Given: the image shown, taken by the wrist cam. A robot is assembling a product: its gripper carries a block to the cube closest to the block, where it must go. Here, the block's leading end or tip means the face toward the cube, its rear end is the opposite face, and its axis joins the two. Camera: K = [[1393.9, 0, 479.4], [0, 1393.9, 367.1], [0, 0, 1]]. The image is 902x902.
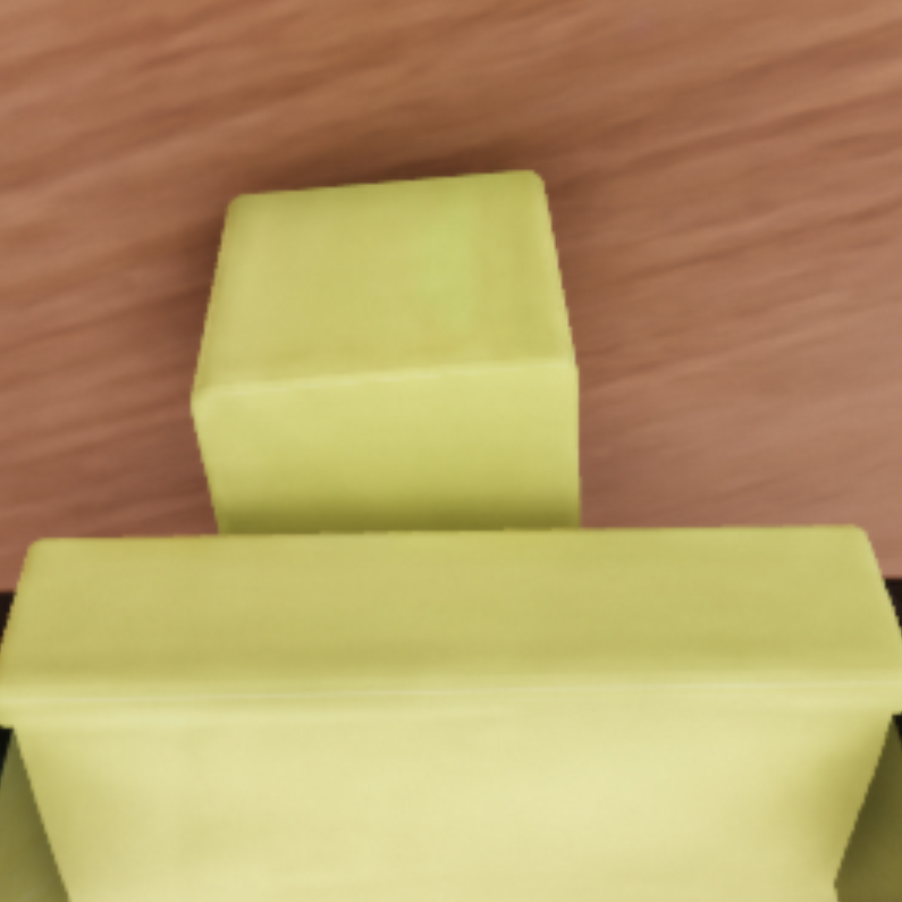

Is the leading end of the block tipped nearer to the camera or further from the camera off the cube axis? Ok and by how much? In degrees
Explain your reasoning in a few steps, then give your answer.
Leading end at (451,652)
10 mm back along its center line: (453,761)
If it were straight, that would be at (454,755)
The difference has a component of 5.5 px further from the camera
At about 8.86 px/mm, that's 5.5 / 8.86 = 0.6 mm
Its rear end leans asin(0.6 / 10) = 3° that way, so its leading end points nearer to the camera
Answer: Nearer, 3°
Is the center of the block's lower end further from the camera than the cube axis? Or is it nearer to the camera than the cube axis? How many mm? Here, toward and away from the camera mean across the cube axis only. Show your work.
Leading end at (451,652), cube at (400,523)
Gap along the axis ≈ 6.6 mm
Pushed straight on, it lands at (449,592)
Its miss has a component of 69.7 px further from the camera
Scale that way ≈ 9.05 px/mm
Offset = 69.7 / 9.05 = 7.7 mm
Answer: Further, 7.7 mm
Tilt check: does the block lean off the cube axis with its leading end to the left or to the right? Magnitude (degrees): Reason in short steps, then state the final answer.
Leading end at (451,652)
10 mm back along its center line: (453,761)
If it were straight, that would be at (454,755)
The difference has a component of 0.7 px to the left
At about 13.74 px/mm, that's 0.7 / 13.74 = 0.1 mm
Its rear end leans asin(0.1 / 10) = 1° that way, so its leading end points to the right
Answer: Right, 1°
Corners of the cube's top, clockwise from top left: (176,392), (579,356), (592,635), (247,665)
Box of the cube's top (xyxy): [176, 356, 592, 665]
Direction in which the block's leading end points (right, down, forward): [-0.03, -0.64, 0.77]
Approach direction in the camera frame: [-0.04, -0.59, 0.81]
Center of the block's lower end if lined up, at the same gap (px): (399,582)
